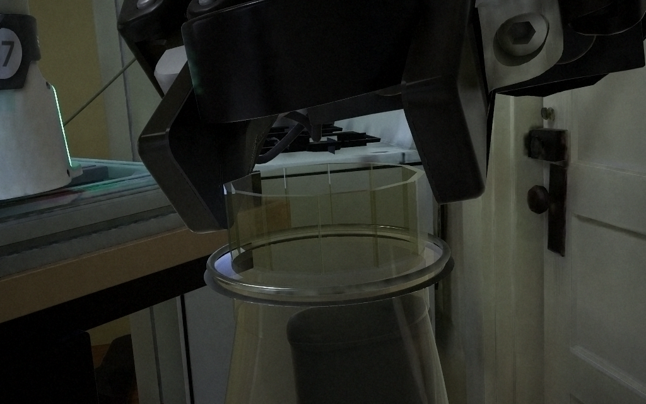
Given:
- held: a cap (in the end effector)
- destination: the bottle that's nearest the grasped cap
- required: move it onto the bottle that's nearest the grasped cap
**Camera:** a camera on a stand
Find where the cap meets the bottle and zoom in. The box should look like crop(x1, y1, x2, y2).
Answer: crop(90, 0, 440, 350)
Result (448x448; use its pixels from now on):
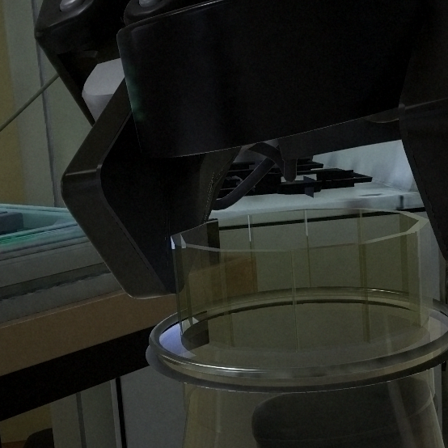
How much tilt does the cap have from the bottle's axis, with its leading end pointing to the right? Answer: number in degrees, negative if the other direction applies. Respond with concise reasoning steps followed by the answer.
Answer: Leading end at (294, 119)
10 mm back along its center line: (276, 43)
If it were straight, that would be at (289, 41)
The difference has a component of 13.4 px to the left
At about 7.76 px/mm, that's 13.4 / 7.76 = 1.7 mm
Its back end leans asin(1.7 / 10) = 10° that way, so its leading end points to the right
Answer: 10
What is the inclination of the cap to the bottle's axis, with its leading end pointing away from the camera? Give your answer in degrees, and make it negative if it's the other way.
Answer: 3
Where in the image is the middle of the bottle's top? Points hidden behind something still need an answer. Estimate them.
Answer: (298, 226)
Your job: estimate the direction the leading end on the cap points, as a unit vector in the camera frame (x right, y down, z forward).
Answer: [0.23, 0.94, 0.24]
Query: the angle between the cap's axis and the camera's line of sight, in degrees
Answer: 85
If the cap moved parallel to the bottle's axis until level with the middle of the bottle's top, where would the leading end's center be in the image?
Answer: (300, 226)
